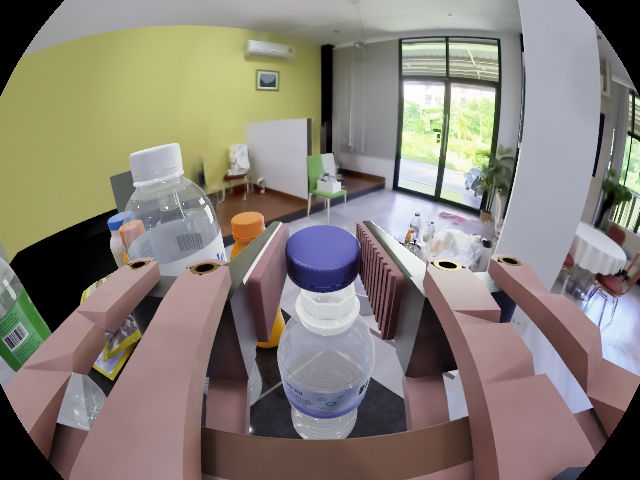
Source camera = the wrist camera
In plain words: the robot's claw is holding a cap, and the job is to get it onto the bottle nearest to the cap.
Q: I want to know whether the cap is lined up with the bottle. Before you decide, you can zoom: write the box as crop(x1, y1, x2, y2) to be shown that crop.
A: crop(260, 190, 390, 320)
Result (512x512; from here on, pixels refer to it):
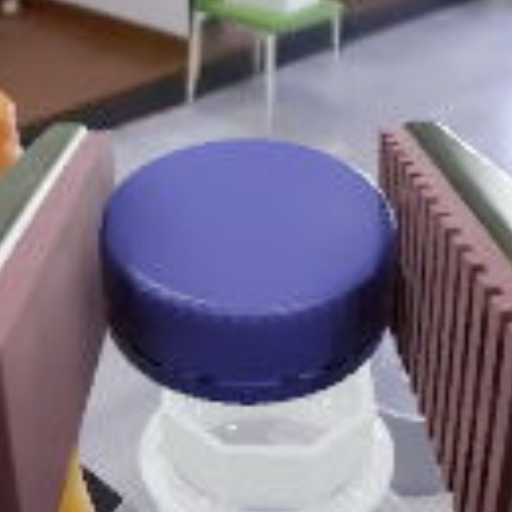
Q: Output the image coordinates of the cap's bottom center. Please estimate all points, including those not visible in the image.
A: (247, 299)
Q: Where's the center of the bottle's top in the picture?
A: (268, 383)
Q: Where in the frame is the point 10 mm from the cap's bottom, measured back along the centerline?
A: (247, 226)
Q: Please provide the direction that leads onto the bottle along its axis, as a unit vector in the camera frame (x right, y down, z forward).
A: [0.00, 0.88, 0.47]
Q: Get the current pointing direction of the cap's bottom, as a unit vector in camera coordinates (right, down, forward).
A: [0.01, 0.81, 0.58]
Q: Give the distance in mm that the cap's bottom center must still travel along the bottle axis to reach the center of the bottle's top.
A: 11.7 mm
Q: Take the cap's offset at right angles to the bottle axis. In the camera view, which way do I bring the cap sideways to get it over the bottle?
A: To the right
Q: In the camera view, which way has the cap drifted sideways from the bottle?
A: To the left
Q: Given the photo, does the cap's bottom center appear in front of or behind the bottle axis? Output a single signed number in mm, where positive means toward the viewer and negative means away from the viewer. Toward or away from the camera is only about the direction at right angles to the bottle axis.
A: -0.1
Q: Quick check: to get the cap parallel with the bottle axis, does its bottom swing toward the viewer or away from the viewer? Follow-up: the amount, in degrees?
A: 7 degrees toward
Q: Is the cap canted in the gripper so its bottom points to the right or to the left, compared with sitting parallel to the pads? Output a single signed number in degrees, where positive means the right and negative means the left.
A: 0
